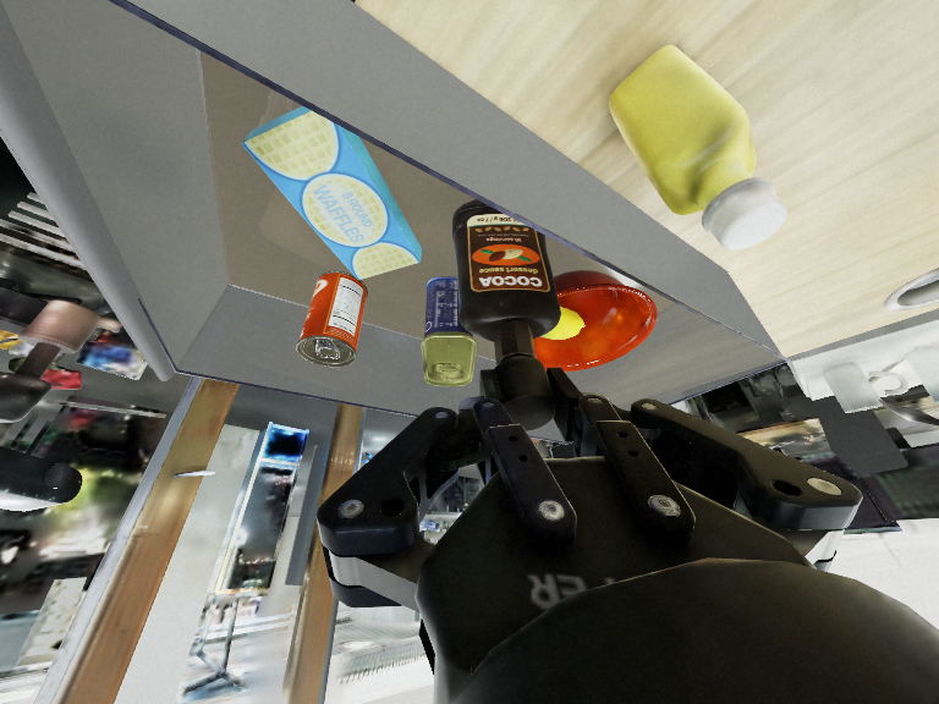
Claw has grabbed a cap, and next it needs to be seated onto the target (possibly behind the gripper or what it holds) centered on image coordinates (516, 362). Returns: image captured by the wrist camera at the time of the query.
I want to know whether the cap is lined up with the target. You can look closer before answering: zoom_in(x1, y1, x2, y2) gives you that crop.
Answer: zoom_in(430, 280, 590, 440)
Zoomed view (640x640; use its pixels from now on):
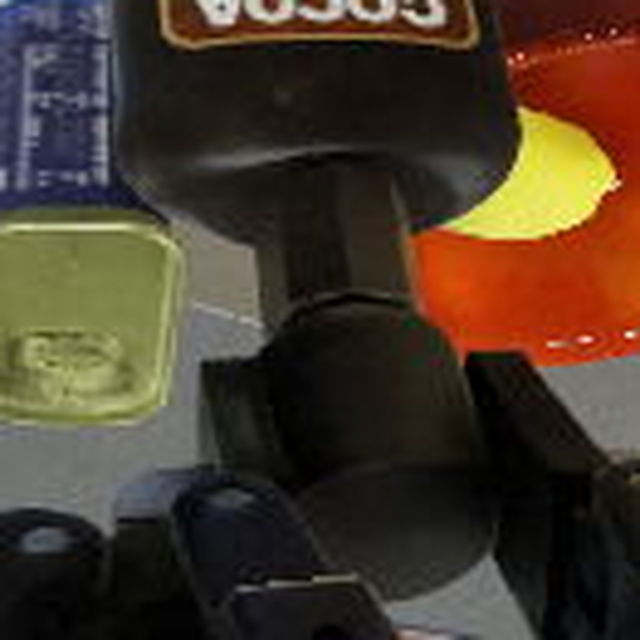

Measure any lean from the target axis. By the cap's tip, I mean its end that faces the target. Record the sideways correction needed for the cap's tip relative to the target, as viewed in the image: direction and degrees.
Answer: Right, 3°

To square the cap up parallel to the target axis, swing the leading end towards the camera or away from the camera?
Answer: Towards

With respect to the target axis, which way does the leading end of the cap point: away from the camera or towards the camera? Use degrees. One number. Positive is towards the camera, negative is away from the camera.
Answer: -14

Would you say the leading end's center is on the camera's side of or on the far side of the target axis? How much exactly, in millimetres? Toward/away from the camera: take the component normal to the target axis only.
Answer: Camera's side, 16.6 mm
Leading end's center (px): (349, 383)
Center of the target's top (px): (344, 332)
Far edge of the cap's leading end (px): (360, 453)
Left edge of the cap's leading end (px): (239, 401)
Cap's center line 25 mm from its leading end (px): (381, 533)
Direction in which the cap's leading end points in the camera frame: [-0.04, -0.68, 0.73]
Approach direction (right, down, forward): [-0.03, -0.84, 0.54]
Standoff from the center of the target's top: 17.9 mm
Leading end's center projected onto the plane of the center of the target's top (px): (335, 274)
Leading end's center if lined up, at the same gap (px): (358, 436)
